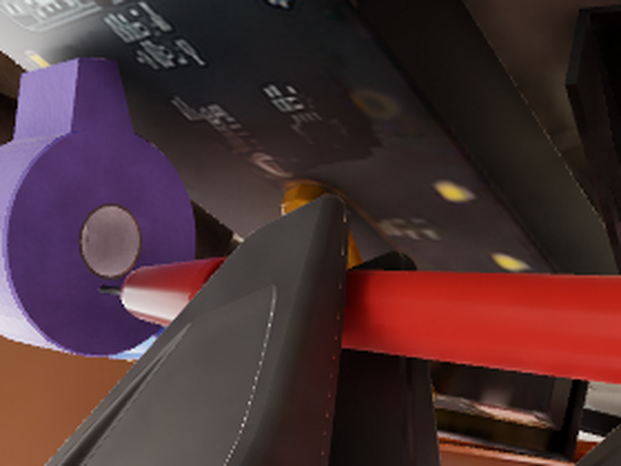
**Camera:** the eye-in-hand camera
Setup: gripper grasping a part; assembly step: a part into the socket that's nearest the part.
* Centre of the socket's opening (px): (111, 241)
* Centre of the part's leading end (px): (99, 289)
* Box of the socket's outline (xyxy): [81, 206, 139, 276]
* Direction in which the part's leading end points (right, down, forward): [-0.60, 0.04, 0.80]
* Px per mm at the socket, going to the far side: 5.1
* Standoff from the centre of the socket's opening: 1.8 mm
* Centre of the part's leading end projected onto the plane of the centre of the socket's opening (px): (92, 288)
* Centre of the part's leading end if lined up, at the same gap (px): (117, 241)
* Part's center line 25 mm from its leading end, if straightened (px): (206, 301)
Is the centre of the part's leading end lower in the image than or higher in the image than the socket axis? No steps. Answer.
Lower
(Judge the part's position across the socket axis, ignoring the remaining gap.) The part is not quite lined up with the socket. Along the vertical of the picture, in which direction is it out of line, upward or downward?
Downward
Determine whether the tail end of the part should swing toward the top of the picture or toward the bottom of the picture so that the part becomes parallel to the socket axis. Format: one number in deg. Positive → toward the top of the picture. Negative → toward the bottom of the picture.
-1
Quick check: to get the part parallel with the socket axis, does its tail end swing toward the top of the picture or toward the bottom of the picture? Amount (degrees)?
1° down
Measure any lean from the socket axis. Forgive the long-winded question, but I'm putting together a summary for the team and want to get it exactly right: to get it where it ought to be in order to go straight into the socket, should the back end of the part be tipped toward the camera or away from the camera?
Away
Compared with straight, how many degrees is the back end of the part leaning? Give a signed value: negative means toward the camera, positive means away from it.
-8°
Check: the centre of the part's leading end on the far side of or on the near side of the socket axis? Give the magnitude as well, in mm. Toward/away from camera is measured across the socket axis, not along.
2.8 mm to the near side
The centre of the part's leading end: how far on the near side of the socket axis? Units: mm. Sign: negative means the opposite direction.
2.8
